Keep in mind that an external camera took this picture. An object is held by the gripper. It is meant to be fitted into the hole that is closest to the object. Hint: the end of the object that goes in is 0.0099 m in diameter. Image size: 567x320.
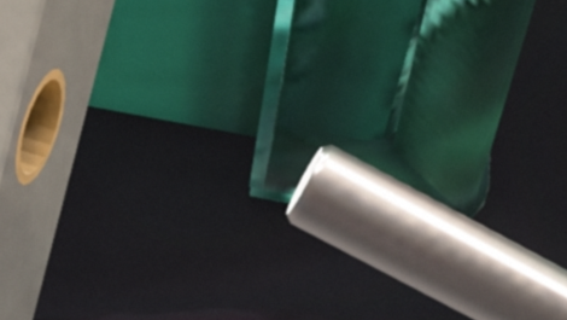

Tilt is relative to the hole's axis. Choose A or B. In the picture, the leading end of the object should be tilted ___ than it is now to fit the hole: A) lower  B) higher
A
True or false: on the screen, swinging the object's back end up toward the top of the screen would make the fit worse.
False
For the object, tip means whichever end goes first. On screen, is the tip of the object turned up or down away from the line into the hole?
up
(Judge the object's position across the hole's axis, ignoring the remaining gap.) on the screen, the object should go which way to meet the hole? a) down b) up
a
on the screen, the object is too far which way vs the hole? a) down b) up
b
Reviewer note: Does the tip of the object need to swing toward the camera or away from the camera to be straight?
The tip needs to swing 12° away from the camera.
